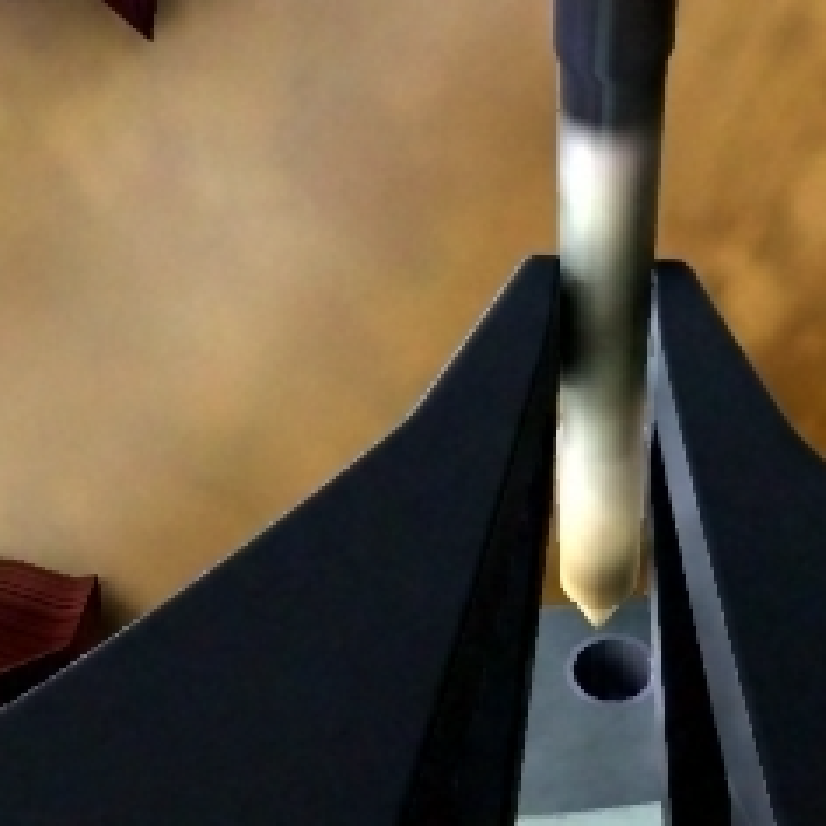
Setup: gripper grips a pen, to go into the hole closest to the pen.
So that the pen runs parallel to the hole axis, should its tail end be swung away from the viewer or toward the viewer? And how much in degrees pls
0°
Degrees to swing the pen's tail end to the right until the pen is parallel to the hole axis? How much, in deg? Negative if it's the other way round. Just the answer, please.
-1
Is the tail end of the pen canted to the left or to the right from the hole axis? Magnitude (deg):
1° right
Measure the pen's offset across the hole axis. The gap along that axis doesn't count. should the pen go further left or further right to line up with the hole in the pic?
further right
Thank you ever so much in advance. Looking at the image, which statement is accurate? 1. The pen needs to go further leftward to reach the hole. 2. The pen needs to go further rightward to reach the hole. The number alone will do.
2
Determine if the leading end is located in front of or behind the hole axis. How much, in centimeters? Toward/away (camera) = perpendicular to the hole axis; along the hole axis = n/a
0.6 cm behind
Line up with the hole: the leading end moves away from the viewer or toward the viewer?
Toward
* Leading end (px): x=597, y=624
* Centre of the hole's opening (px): x=612, y=670
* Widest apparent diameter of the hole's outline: 79 px
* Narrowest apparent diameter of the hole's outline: 61 px
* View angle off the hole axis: 26°
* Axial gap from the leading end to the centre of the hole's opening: 0.3 cm
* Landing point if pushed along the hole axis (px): x=598, y=632
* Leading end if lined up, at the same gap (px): x=612, y=662
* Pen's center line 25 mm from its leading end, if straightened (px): x=597, y=531
